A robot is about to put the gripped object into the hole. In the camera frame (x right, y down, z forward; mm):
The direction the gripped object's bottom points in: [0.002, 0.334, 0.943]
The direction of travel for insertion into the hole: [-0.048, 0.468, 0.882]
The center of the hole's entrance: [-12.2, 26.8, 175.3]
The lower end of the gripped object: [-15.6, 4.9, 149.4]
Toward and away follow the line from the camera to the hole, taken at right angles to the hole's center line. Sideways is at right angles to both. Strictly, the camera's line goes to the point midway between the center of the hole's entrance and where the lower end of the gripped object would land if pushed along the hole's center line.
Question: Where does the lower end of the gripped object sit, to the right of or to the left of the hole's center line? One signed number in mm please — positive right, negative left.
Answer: -4.2
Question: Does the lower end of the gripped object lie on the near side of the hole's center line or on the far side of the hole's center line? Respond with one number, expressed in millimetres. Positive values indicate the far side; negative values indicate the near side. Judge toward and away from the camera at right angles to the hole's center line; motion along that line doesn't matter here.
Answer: 7.7
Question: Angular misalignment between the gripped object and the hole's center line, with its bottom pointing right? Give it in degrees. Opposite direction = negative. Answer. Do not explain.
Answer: 4
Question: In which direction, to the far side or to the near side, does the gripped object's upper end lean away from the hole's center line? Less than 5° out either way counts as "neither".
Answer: near side
